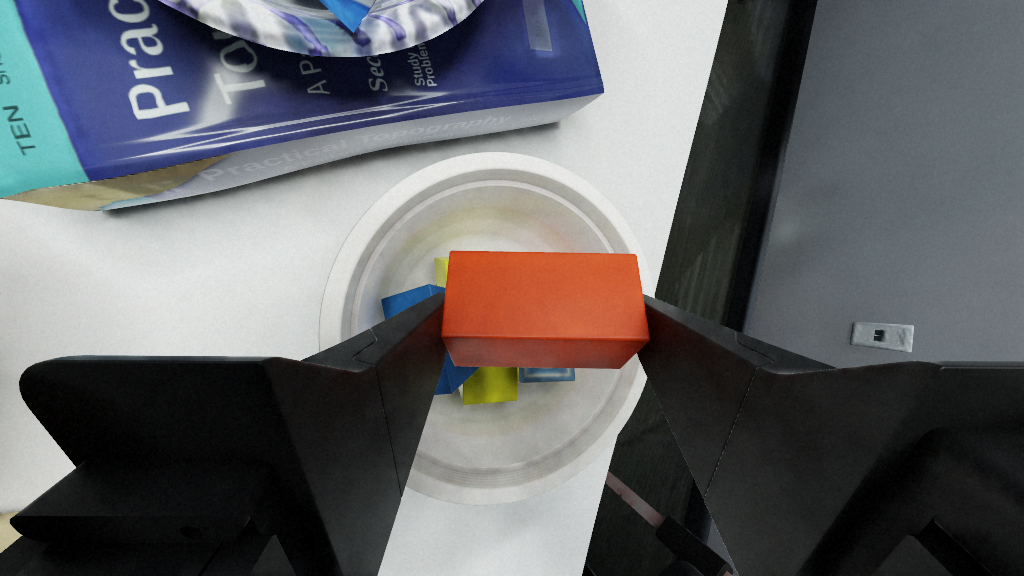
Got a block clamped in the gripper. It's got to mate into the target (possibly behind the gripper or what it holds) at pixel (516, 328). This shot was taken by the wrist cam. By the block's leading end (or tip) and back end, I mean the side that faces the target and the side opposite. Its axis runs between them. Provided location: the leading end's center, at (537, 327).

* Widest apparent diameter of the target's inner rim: 321 px
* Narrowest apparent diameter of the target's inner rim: 299 px
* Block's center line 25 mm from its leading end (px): (543, 302)
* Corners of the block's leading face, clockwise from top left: (460, 288), (612, 291), (621, 369), (454, 366)
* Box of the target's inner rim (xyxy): [341, 169, 644, 487]
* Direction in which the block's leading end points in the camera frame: [-0.01, 0.41, 0.91]
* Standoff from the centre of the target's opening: 2.4 cm
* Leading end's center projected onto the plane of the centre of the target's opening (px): (515, 320)
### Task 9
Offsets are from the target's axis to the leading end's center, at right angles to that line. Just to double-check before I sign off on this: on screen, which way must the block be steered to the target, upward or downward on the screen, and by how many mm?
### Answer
Downward, 3 mm
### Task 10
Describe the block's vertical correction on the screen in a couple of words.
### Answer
Move it down
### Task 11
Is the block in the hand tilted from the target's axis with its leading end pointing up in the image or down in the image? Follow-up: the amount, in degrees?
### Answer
Down, 17°
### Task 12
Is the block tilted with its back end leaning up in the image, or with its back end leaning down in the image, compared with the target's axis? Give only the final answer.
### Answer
Up
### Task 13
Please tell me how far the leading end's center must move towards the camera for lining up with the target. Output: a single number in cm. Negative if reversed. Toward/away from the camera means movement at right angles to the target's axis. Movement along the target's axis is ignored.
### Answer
-0.2
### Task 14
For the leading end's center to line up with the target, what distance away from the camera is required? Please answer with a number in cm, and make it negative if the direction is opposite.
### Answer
0.2
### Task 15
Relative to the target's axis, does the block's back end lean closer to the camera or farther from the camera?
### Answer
Closer
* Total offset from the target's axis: 0.3 cm
